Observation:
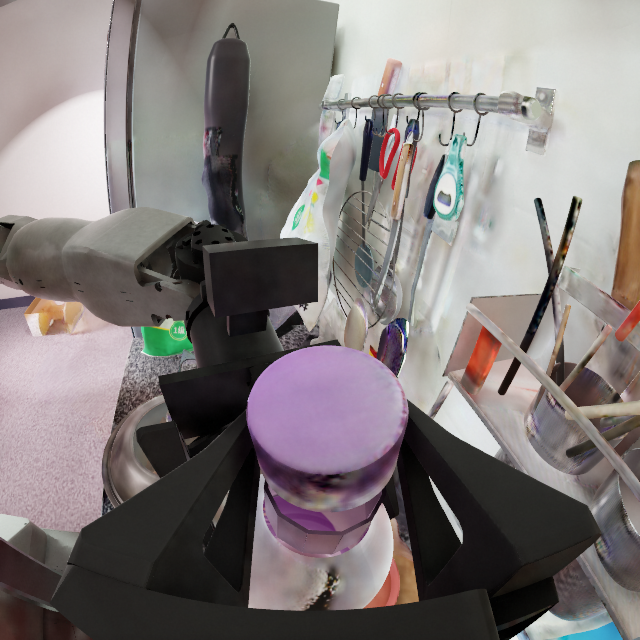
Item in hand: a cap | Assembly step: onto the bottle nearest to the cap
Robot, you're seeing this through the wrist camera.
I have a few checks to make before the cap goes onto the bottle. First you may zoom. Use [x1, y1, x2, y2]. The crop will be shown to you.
[190, 330, 460, 600]
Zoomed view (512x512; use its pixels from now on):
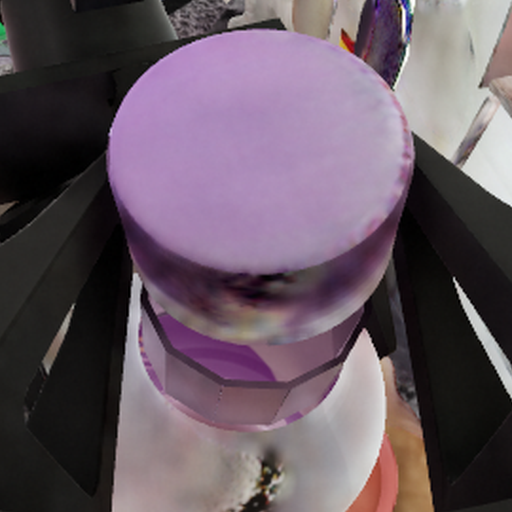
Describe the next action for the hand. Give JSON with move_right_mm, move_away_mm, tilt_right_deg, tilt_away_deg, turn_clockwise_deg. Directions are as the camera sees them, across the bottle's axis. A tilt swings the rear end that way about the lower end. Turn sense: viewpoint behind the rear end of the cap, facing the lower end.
{"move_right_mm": 2.3, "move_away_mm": -9.7, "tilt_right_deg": 6, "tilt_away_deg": 7, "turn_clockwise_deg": 0}
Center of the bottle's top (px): x=259, y=283
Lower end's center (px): x=261, y=220
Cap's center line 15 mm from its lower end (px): x=260, y=178
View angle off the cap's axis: 28.1°
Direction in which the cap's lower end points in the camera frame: [0.02, 0.77, 0.64]
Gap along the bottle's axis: 6.1 mm
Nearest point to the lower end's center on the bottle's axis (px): x=263, y=267
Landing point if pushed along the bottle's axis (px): x=257, y=238
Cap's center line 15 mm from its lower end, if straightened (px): x=271, y=171
